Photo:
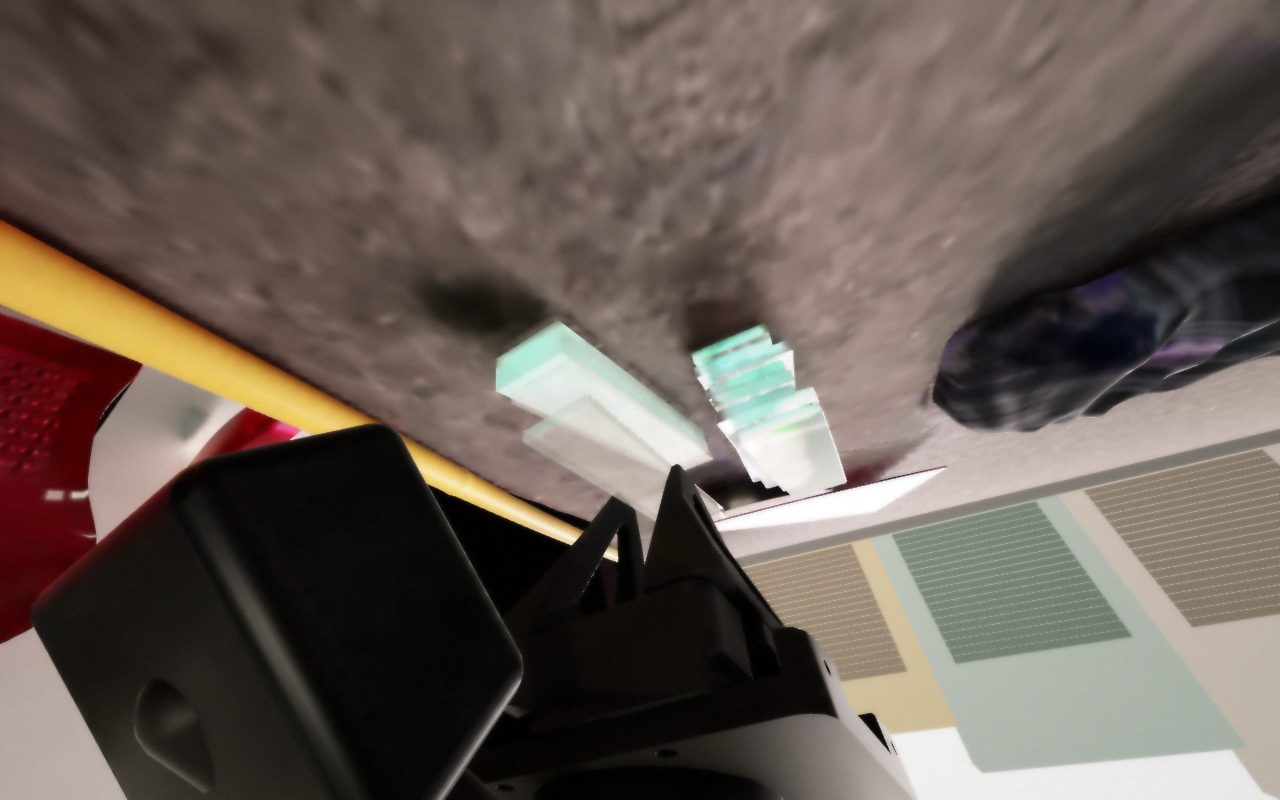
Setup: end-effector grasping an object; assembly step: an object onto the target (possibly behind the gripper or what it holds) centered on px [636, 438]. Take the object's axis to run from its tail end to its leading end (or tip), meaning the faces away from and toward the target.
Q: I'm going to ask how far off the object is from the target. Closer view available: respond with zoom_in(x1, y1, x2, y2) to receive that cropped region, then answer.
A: zoom_in(450, 220, 800, 570)
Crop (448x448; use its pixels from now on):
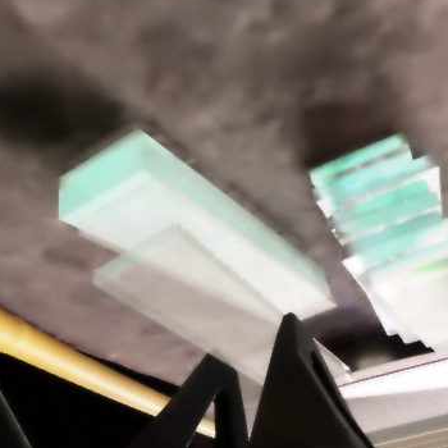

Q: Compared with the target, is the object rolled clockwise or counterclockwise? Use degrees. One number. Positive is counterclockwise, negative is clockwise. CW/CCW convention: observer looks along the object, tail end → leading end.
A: -1

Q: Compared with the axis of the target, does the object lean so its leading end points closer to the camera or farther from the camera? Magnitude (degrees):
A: farther, 12°

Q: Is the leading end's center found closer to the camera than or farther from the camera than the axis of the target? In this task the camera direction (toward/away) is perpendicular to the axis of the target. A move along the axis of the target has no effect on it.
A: farther

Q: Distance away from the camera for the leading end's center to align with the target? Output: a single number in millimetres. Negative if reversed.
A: -8.8
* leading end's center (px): [248, 329]
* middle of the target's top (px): [238, 279]
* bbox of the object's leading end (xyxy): [92, 221, 350, 393]
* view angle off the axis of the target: 65°
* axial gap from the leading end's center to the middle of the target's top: 15.5 mm
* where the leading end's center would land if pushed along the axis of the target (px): [240, 289]
